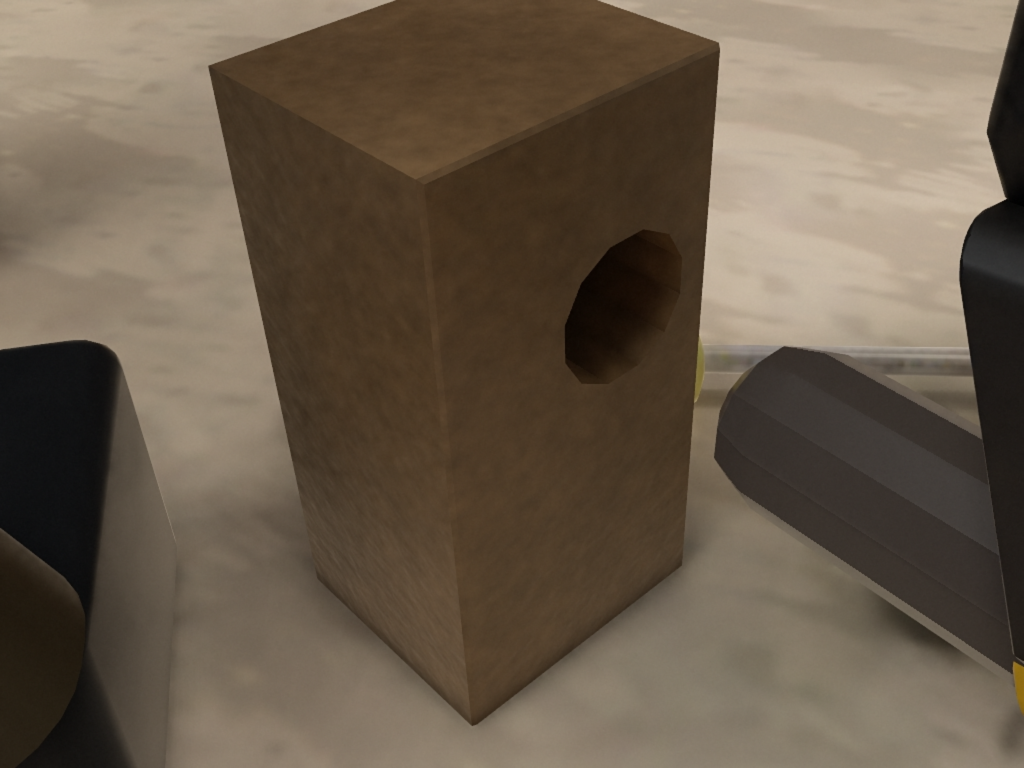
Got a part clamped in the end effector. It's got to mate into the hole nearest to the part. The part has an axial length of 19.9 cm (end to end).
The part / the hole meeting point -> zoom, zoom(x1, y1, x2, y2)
zoom(444, 50, 1024, 630)
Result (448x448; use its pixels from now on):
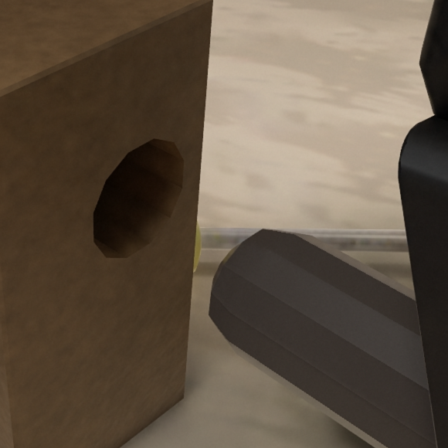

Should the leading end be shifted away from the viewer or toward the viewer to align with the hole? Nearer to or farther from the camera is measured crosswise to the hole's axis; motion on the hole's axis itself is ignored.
Toward

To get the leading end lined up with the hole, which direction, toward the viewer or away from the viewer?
Toward

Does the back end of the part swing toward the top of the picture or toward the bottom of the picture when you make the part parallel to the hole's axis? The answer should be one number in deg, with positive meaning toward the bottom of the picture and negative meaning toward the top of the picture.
0

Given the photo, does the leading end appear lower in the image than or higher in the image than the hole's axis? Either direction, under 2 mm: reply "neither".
Lower

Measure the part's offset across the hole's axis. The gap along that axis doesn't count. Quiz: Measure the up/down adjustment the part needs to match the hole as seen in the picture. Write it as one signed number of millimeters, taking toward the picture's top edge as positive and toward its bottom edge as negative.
+3 mm
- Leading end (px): (232, 271)
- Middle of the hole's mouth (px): (139, 200)
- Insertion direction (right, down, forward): [-0.67, -0.44, 0.60]
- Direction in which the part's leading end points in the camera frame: [-0.67, -0.45, 0.59]
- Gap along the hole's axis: 24 mm
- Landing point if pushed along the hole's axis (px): (136, 215)
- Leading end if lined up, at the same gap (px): (237, 254)
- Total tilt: 1°
